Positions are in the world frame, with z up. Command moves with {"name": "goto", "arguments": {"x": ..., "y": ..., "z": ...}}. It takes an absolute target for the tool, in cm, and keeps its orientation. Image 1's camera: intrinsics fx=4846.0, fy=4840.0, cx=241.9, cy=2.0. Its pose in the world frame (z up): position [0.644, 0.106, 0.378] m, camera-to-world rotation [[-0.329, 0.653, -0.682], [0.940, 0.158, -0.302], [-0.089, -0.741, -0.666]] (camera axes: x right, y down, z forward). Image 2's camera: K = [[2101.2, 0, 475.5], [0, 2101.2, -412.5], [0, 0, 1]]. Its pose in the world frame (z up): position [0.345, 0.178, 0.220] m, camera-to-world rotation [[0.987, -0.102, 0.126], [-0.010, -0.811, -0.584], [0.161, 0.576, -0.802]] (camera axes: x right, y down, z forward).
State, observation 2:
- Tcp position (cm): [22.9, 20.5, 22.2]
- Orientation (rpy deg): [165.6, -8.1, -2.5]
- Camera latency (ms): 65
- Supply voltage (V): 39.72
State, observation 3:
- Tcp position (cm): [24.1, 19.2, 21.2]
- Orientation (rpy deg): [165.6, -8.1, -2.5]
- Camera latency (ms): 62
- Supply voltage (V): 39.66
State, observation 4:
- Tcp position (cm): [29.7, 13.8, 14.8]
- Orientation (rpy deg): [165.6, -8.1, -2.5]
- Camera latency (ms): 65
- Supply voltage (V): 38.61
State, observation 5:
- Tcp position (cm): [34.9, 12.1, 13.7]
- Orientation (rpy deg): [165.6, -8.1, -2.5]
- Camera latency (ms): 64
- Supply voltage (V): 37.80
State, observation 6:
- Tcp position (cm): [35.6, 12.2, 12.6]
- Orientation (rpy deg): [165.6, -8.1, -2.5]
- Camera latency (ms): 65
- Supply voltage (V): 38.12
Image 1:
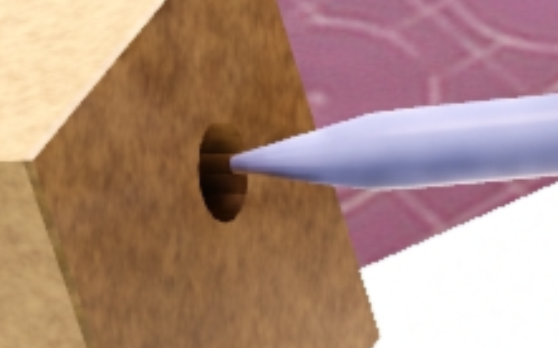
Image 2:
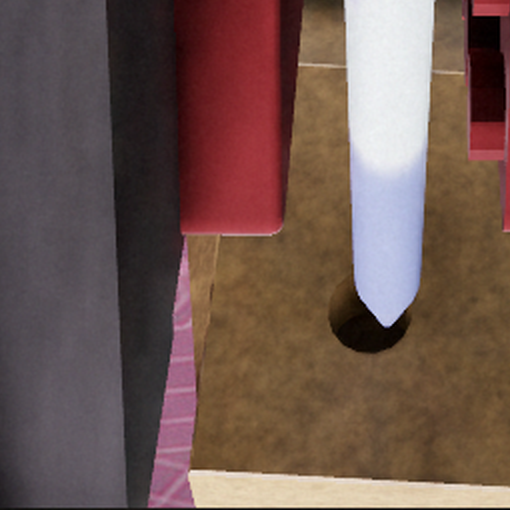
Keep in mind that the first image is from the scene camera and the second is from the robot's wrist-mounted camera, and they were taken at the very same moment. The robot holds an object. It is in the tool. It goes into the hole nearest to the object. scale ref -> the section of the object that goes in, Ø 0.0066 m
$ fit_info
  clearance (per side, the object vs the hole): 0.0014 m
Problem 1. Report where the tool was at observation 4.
[29.7, 13.8, 14.8]
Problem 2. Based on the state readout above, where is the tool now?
[35.6, 12.2, 12.6]
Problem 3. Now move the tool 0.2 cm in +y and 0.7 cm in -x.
{"name": "goto", "arguments": {"x": 34.9, "y": 12.4, "z": 12.6}}
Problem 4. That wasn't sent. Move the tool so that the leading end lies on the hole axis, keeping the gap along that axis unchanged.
{"name": "goto", "arguments": {"x": 35.4, "y": 12.3, "z": 12.4}}
